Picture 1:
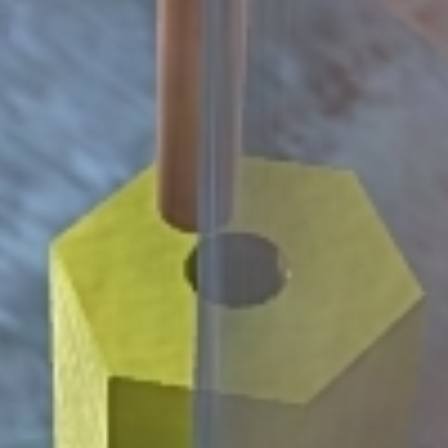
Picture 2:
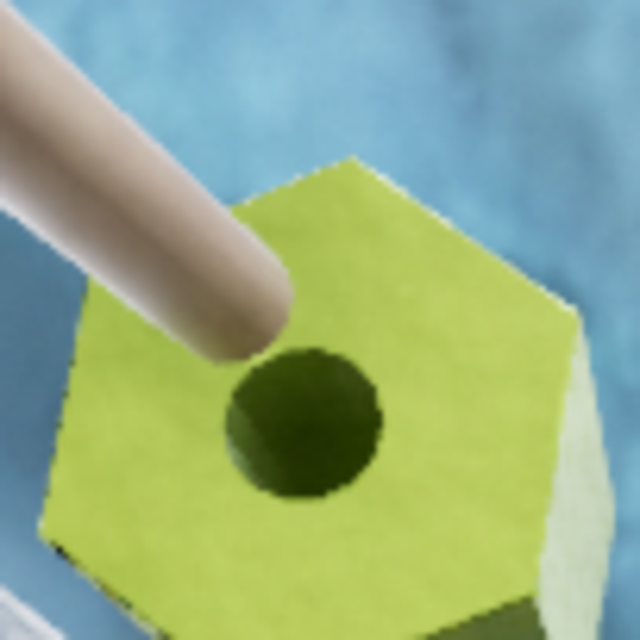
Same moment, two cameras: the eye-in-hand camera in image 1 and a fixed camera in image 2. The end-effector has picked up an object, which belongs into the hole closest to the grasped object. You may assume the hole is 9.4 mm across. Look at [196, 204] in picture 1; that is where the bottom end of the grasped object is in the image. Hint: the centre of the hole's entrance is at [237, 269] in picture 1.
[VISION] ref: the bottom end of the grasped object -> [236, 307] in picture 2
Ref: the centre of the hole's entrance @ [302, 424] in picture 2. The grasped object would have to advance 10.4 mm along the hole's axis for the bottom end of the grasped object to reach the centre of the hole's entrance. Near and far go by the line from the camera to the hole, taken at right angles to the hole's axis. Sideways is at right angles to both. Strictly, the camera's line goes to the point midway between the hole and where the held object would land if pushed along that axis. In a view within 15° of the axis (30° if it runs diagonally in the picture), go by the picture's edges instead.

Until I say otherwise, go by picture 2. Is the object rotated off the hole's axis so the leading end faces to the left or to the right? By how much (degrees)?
Right, 9°
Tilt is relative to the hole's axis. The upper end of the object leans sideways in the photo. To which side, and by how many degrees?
Left, 9°
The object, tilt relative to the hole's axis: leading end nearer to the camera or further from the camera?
Nearer
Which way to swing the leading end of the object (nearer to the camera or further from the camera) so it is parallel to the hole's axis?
Further
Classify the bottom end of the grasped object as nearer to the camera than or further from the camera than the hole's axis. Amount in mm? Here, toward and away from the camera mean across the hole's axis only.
Further, 4.2 mm
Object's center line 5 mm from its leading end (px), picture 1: [197, 172]
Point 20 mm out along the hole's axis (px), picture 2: [238, 313]
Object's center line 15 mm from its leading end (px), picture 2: [126, 213]
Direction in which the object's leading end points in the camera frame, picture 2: [0.40, 0.20, 0.89]
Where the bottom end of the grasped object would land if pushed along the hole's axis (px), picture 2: [270, 364]
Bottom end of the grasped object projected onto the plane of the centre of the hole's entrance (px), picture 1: [194, 284]
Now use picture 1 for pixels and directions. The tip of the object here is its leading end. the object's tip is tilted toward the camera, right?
no
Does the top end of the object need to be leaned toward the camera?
No
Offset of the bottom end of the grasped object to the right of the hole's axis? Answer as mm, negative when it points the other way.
-3.7
